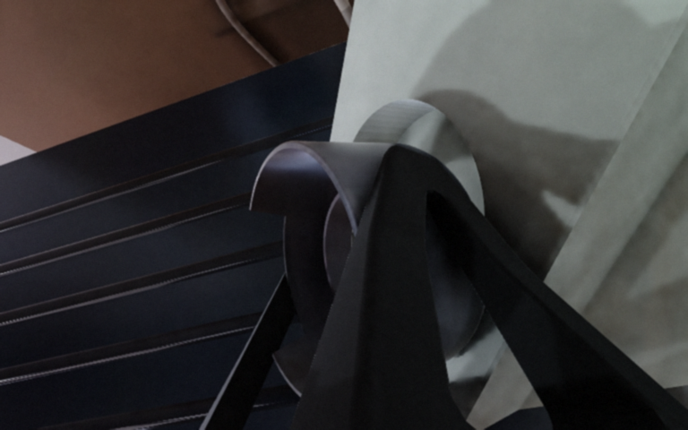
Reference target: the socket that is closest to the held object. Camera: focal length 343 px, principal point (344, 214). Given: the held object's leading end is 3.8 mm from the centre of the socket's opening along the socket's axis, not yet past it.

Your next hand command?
Swing the held object's rear end 4° away from the viewer, pivoting on its leading end. Shift the held object 14 mm toward the top of the picture and 2 mm away from the viewer. Then guide it straight in.
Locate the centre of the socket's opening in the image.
(392, 212)
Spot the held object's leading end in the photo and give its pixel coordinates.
(391, 253)
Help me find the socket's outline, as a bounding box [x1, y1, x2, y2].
[340, 99, 484, 322]
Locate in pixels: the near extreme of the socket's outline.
(483, 194)
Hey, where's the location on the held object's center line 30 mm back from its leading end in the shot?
(312, 267)
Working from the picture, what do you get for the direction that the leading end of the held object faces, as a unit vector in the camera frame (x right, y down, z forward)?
[0.83, -0.07, 0.56]
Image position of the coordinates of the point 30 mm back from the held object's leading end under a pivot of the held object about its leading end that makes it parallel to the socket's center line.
(309, 265)
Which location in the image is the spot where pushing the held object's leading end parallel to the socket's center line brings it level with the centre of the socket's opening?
(400, 252)
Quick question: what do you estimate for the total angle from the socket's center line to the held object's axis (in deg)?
4°
